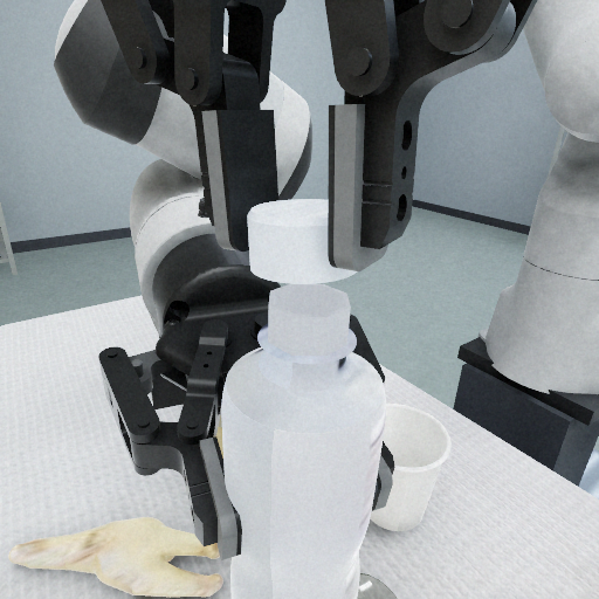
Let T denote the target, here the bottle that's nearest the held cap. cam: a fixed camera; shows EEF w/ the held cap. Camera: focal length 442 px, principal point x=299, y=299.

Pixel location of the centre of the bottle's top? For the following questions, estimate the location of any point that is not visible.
x=309, y=298

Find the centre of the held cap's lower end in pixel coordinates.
x=304, y=265

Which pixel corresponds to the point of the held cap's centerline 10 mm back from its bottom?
x=304, y=231

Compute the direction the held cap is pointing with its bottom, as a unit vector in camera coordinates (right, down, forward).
[0.02, 0.93, 0.38]

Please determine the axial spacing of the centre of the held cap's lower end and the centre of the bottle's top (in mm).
11.4 mm

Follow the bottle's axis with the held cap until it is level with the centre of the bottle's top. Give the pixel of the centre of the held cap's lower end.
x=303, y=301

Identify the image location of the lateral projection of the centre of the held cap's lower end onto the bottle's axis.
x=310, y=262

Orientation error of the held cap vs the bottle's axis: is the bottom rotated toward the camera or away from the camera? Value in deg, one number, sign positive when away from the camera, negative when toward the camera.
-2

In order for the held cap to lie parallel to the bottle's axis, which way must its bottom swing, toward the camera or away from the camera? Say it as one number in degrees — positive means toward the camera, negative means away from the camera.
-2

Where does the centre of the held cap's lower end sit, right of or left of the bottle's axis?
left

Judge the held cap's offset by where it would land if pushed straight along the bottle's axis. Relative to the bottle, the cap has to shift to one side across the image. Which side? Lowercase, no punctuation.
right

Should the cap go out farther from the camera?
Yes

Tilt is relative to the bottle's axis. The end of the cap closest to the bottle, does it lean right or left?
It leans right.

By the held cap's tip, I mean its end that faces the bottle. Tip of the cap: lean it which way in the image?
Left
